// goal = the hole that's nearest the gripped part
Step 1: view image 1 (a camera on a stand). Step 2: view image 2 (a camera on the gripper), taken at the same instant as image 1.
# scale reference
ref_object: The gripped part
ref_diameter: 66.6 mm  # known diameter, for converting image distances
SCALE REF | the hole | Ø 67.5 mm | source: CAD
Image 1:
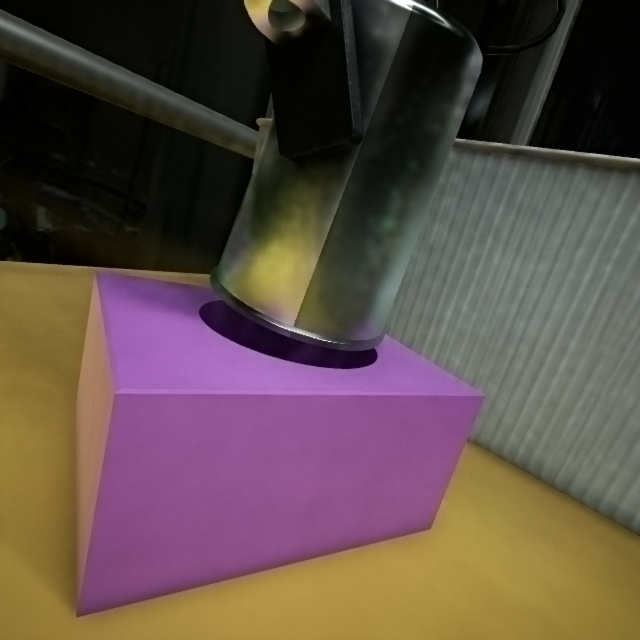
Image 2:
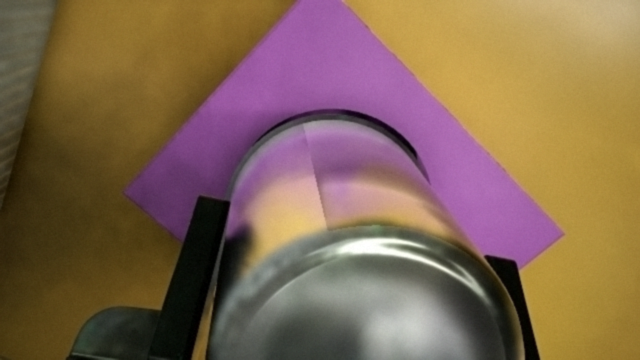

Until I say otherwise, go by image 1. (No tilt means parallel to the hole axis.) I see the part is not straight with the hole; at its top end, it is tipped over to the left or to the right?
It is tipped to the right.

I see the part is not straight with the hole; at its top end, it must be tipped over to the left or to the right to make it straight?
It must be tipped to the left.

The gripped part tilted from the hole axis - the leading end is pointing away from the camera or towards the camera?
away

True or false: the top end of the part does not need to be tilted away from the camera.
False

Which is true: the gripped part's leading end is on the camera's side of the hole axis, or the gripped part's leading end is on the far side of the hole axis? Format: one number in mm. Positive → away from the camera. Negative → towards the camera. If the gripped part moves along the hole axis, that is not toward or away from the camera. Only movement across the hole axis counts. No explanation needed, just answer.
0.7

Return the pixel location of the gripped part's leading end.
(299, 302)

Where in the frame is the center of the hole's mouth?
(291, 329)

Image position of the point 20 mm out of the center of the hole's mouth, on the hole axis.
(304, 278)

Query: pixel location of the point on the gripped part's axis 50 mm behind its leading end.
(350, 168)

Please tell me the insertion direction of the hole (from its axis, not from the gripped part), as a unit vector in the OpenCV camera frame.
[-0.27, 0.93, 0.24]

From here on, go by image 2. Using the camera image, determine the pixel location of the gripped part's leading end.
(328, 218)

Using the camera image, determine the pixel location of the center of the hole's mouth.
(331, 207)

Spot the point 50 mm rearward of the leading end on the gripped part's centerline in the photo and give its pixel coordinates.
(344, 280)

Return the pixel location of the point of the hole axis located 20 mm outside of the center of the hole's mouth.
(331, 231)

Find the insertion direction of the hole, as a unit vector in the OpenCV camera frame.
[0.03, -0.32, 0.95]

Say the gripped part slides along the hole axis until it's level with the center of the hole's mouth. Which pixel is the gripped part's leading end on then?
(329, 206)

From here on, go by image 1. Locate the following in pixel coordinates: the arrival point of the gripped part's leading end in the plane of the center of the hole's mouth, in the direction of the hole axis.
(292, 329)

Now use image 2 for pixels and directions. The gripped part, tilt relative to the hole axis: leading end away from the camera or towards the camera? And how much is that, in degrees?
away, 7°

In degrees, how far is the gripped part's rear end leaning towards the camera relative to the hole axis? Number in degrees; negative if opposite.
7
